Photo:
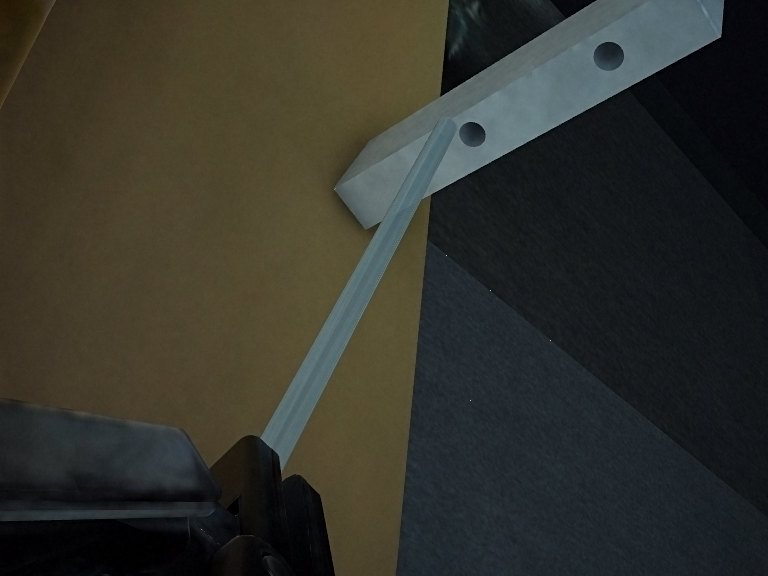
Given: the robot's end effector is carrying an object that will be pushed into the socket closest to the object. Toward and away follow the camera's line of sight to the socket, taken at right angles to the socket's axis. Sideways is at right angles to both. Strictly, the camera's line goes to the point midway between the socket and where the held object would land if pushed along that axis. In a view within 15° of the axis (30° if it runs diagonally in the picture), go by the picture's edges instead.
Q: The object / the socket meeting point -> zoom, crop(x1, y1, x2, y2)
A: crop(370, 50, 500, 180)
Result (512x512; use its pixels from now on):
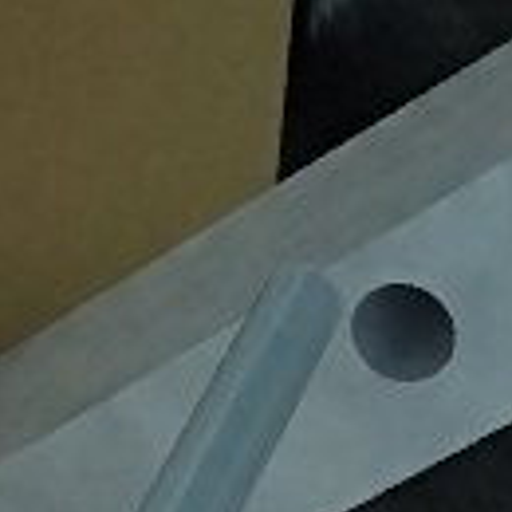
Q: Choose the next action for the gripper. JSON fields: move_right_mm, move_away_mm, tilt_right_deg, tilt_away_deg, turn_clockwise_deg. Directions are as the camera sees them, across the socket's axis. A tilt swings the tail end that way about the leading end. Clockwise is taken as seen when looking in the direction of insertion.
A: {"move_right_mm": 7.6, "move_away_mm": 1.6, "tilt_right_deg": -2, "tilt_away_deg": 1, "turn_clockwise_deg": 0}
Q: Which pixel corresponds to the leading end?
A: (302,302)
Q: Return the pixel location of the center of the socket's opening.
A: (403,333)
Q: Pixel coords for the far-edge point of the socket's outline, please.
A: (378,373)
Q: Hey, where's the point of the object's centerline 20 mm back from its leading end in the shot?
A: (236,426)
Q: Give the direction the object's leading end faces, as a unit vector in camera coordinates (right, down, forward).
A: [0.29, -0.57, 0.77]
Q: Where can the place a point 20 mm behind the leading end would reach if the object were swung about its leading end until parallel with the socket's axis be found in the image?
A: (227,423)
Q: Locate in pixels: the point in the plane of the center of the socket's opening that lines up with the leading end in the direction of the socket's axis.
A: (326,265)
